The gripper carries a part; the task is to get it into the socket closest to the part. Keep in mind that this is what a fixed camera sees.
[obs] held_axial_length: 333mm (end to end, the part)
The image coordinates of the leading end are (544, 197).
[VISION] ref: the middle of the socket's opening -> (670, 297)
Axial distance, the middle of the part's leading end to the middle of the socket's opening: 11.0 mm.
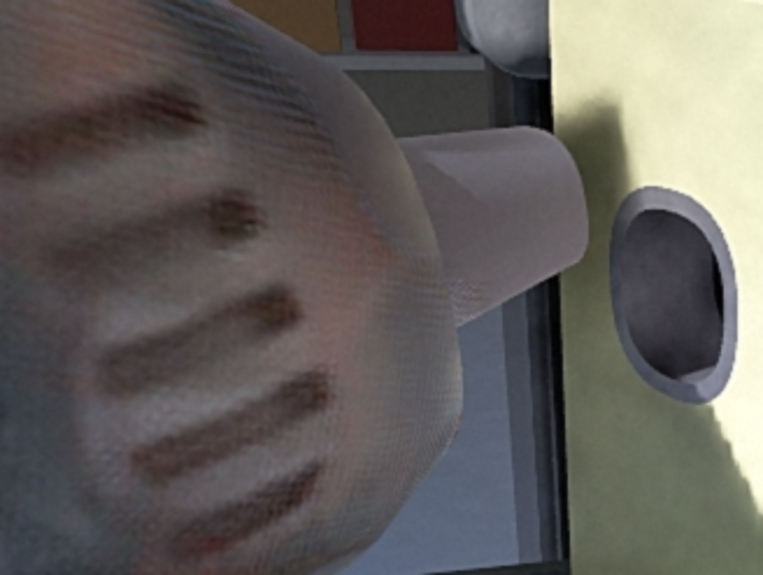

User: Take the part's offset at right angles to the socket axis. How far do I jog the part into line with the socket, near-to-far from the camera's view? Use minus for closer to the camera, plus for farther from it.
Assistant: -7 mm
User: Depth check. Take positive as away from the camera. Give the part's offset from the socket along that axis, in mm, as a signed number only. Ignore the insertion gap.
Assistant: +7
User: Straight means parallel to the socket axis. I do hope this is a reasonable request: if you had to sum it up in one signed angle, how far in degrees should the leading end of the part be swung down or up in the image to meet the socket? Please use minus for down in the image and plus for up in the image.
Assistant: -8°
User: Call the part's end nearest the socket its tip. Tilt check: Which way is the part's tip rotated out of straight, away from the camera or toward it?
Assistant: The tip is rotated 3° away from the camera.
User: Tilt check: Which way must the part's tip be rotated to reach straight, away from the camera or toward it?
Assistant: The tip must be rotated 3° toward the camera.
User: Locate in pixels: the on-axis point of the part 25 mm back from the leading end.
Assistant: (365, 251)
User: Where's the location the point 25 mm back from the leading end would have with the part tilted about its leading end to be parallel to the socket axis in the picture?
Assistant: (351, 220)
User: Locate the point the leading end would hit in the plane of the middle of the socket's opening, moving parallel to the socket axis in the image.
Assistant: (618, 188)
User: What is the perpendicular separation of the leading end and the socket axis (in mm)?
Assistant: 16
